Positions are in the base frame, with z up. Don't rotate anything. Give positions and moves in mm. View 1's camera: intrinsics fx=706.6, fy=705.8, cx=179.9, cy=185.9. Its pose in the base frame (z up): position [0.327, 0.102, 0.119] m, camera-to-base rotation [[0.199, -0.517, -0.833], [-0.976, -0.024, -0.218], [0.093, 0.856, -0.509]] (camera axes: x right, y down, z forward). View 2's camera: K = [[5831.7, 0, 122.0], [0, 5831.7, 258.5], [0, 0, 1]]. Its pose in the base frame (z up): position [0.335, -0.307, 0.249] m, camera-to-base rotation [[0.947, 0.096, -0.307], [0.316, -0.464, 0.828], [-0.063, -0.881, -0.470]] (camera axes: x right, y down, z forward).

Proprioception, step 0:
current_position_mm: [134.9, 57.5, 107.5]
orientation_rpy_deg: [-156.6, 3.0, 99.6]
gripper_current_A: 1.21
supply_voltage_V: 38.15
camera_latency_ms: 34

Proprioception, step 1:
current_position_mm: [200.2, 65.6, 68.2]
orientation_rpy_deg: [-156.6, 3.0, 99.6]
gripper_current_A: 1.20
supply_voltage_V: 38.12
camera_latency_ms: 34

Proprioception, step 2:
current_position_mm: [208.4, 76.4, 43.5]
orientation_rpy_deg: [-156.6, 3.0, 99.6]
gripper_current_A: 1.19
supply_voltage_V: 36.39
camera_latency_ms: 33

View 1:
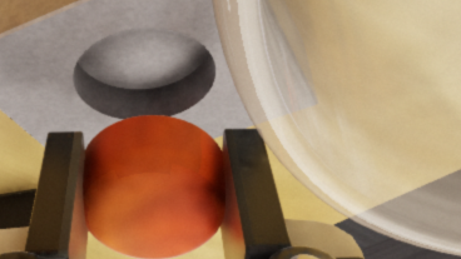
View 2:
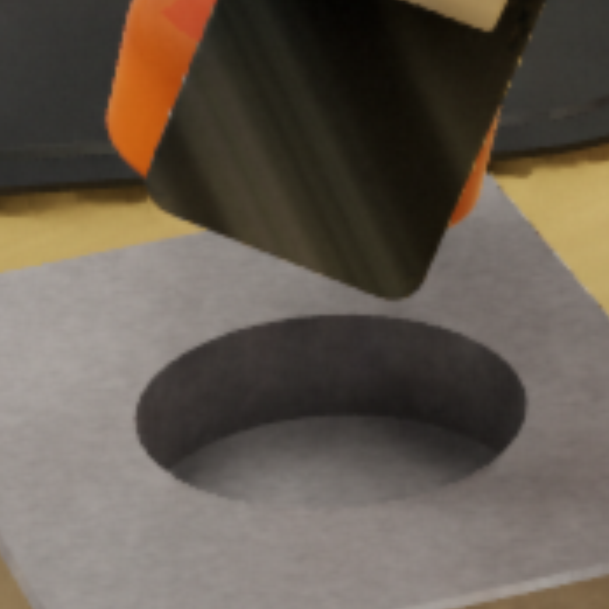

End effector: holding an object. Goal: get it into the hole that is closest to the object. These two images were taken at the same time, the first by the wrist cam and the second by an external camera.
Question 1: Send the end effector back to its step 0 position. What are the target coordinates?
[134.9, 57.5, 107.5]
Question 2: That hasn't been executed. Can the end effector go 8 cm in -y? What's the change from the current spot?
[0.0, -80.0, 0.0]
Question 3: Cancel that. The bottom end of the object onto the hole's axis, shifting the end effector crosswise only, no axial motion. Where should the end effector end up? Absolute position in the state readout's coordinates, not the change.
[210.3, 77.0, 43.5]
